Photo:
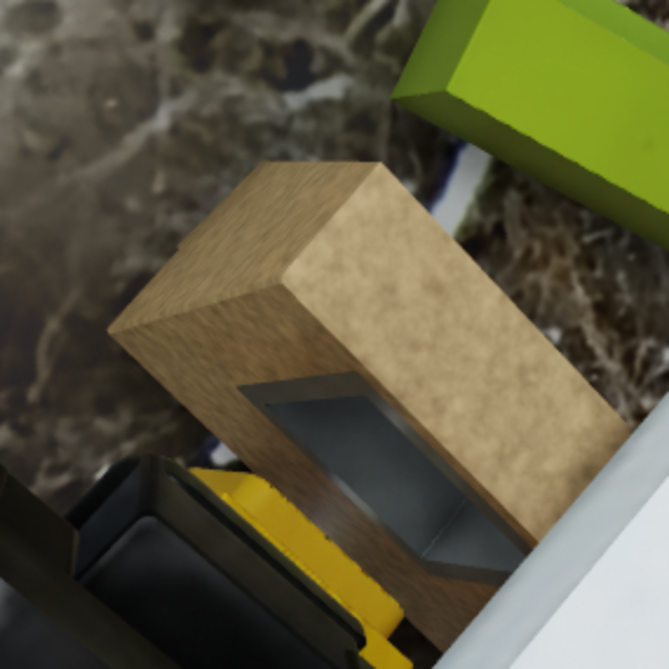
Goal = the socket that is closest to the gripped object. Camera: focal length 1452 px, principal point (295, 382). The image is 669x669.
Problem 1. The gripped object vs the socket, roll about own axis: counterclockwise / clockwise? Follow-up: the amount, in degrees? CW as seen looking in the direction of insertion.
1.5 degrees clockwise
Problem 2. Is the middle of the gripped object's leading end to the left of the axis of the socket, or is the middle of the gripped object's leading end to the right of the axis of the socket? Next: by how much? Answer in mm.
5.9 mm left
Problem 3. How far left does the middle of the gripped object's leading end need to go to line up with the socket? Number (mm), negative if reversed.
-5.9
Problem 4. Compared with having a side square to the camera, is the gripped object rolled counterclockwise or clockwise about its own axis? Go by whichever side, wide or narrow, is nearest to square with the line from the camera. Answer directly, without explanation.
Clockwise
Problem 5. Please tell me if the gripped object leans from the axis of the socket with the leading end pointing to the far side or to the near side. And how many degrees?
0.9 degrees to the near side
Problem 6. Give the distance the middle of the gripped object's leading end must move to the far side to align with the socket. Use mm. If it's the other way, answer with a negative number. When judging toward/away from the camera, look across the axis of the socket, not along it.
2.6
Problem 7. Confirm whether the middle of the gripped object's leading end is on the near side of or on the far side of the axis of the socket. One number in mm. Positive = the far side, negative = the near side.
-2.6
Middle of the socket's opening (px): (396, 485)
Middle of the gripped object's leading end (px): (294, 537)
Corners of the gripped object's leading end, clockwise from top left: (184, 465), (259, 472), (415, 618), (324, 593)
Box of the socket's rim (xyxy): [263, 395, 546, 577]
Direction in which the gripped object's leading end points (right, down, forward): [0.61, -0.74, 0.28]
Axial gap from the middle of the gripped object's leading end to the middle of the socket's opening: 14.3 mm
